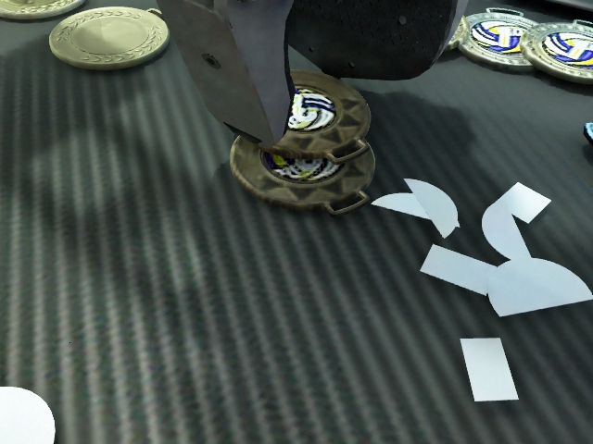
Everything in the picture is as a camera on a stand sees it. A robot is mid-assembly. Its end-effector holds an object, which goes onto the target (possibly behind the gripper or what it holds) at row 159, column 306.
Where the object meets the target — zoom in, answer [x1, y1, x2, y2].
[160, 0, 450, 290]
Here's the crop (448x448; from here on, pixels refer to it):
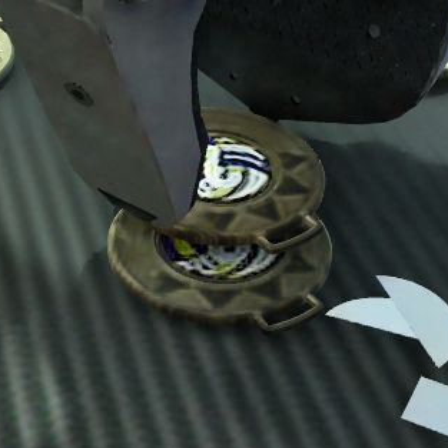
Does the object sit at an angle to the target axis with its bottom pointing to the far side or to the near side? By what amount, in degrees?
far side, 1°
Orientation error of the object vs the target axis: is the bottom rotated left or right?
left
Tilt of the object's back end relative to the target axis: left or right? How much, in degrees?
right, 2°
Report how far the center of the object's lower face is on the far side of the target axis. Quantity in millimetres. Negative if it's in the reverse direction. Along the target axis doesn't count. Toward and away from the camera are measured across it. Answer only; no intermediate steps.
+13.5
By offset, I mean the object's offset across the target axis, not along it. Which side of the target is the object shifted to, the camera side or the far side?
The far side, 13.5 mm.
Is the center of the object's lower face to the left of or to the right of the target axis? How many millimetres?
left, 1.4 mm
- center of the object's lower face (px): (222, 181)
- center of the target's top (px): (226, 245)
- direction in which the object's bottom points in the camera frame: [-0.08, 0.69, 0.72]
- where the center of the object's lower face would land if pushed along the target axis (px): (221, 196)
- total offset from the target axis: 13.6 mm
